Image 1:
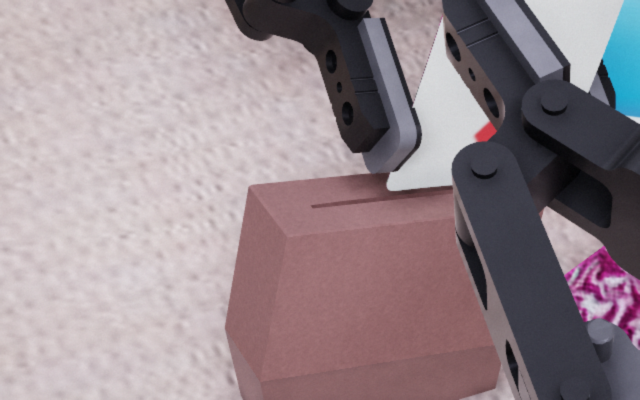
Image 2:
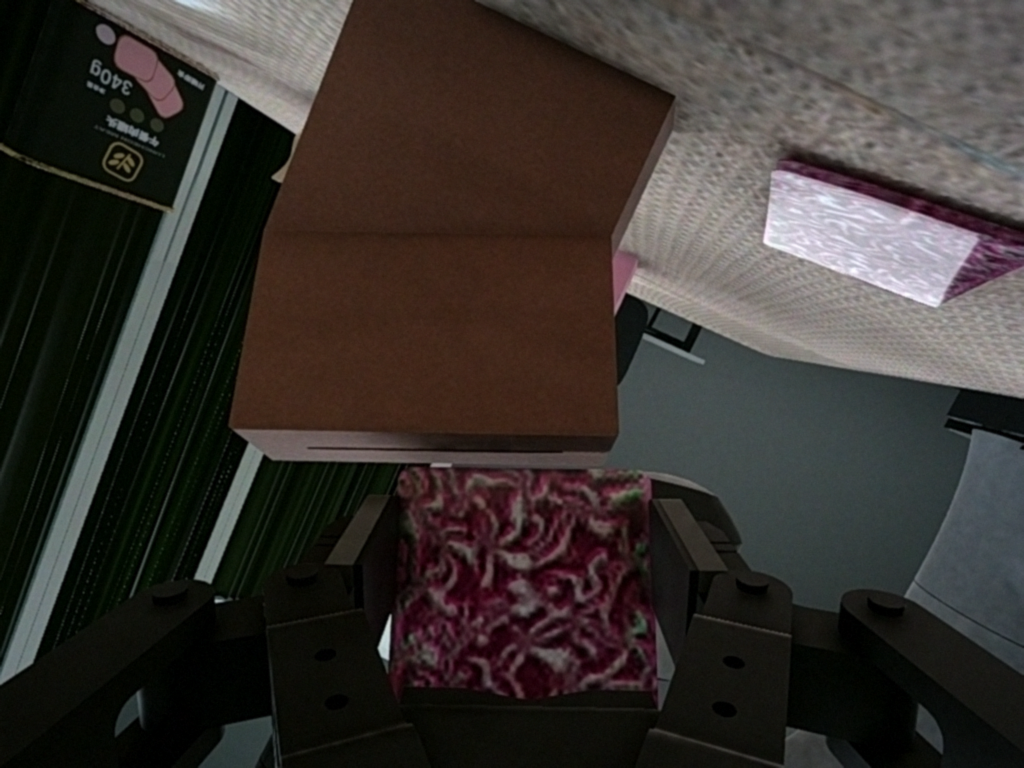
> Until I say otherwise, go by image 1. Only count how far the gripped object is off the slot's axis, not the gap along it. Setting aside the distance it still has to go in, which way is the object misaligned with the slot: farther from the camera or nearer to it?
Farther

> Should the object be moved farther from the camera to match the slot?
No

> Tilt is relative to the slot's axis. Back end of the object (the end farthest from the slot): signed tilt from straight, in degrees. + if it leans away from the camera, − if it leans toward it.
-6°

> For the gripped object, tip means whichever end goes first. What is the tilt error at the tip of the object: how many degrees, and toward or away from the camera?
6° away from the camera

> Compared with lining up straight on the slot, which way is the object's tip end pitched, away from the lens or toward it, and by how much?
Away from the lens, 6°

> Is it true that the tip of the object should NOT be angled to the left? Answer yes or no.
yes

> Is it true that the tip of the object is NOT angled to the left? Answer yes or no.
no

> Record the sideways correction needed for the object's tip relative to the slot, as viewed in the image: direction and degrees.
Right, 5°

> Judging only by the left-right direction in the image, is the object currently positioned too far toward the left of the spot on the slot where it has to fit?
No

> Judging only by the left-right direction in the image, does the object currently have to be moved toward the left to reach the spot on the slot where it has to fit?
Yes

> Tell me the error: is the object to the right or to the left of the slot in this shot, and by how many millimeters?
To the right, 17 millimeters
